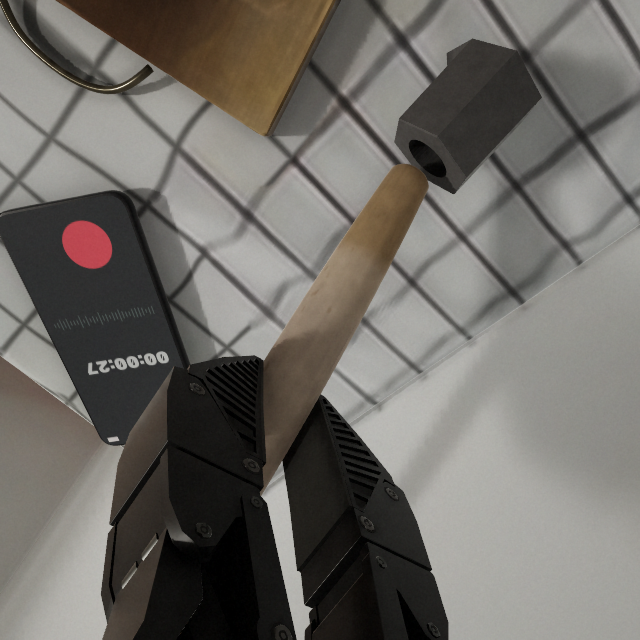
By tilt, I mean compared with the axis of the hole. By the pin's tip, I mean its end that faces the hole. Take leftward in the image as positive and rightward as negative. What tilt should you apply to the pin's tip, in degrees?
-11.3°

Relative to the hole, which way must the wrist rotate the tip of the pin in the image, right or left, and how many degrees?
Right, 11.3 degrees

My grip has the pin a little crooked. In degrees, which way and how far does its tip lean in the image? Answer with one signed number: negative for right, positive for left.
11.3°

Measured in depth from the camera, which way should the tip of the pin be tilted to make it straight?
Toward the camera
